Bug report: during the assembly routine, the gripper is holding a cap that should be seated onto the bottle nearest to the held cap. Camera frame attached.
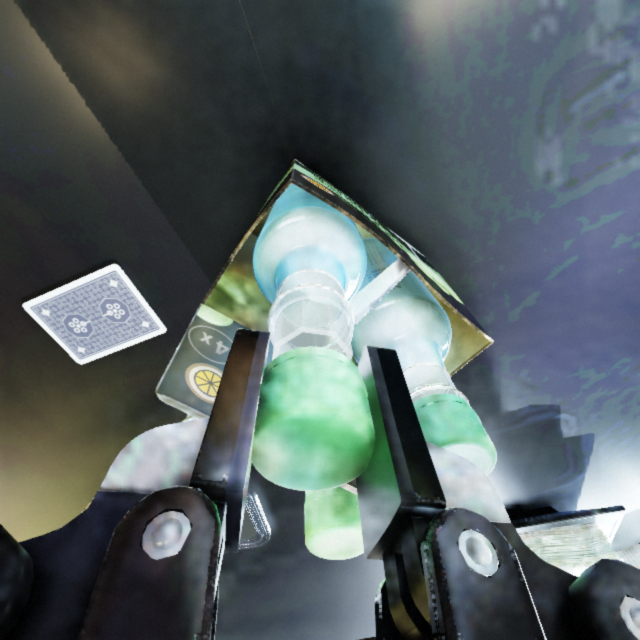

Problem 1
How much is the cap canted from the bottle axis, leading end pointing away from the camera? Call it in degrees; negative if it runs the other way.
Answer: 0
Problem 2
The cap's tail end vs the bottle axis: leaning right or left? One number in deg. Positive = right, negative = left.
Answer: 0
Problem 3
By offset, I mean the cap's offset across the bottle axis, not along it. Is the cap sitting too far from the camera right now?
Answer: Yes
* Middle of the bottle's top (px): (311, 361)
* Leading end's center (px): (311, 388)
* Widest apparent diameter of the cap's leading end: 104 px
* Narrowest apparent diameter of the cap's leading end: 79 px
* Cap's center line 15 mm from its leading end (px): (312, 439)
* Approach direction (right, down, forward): [-0.03, -0.50, 0.87]
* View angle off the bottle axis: 37°
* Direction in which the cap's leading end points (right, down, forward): [-0.03, -0.50, 0.86]
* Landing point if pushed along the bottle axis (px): (311, 375)
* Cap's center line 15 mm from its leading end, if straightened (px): (311, 439)
